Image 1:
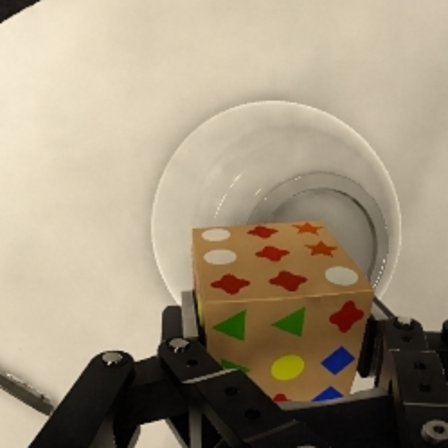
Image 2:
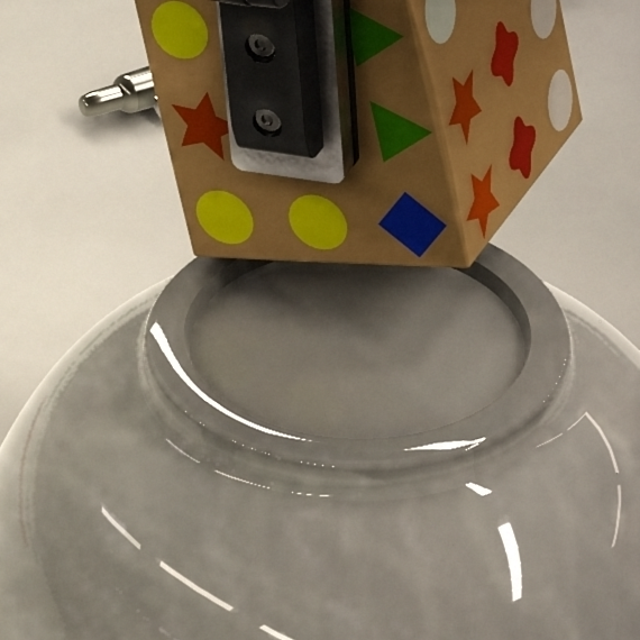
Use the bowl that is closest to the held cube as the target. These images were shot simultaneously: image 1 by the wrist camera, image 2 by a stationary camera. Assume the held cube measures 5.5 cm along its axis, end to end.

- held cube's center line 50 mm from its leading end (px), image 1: (282, 358)
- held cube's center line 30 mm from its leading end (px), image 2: (357, 42)
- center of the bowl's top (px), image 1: (317, 253)
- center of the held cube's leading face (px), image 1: (255, 281)
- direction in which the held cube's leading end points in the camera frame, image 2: [0.24, 0.85, 0.47]
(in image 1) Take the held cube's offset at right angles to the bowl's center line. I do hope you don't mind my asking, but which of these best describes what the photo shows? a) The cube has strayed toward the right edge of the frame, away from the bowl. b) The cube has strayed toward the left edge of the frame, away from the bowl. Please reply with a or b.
b
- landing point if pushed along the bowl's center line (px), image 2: (391, 239)
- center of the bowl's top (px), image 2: (356, 346)
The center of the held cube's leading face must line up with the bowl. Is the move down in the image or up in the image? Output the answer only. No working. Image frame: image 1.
up
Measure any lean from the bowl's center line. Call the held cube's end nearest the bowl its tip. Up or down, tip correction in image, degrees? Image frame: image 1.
Down 14.6°
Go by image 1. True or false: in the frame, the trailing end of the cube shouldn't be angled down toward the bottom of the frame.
True
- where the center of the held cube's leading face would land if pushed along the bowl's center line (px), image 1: (250, 274)
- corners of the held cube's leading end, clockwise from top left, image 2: (319, 117), (586, 120), (470, 272), (194, 263)
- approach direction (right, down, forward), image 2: [0.03, 0.80, 0.60]
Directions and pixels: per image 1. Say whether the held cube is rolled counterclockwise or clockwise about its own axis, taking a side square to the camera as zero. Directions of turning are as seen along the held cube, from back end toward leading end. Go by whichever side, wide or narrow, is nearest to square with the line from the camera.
clockwise
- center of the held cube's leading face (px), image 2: (392, 191)
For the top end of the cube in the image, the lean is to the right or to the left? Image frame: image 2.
left
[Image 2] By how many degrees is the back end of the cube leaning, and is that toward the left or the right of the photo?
12.8°, toward the left.
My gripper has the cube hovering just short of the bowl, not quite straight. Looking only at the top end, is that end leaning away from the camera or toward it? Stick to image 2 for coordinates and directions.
Away from the camera.
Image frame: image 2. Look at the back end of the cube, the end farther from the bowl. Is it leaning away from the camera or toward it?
Away
